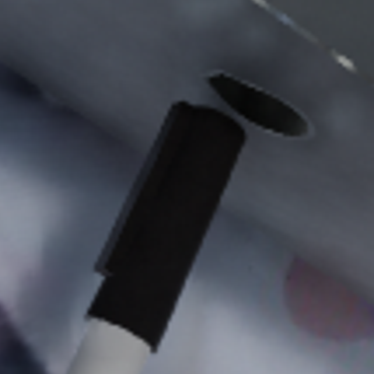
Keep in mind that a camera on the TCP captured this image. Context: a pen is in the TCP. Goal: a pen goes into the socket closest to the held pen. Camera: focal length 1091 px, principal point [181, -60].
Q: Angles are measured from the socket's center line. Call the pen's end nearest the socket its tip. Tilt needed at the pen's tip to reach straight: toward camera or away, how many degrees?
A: Toward, 4°
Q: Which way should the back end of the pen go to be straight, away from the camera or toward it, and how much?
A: Away from the camera, 4 degrees.
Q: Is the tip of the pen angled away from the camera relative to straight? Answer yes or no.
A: yes
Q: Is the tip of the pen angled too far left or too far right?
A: Too far left
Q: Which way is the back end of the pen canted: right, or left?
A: It's canted right.
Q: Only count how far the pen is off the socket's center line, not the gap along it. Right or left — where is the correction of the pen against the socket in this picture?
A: Right
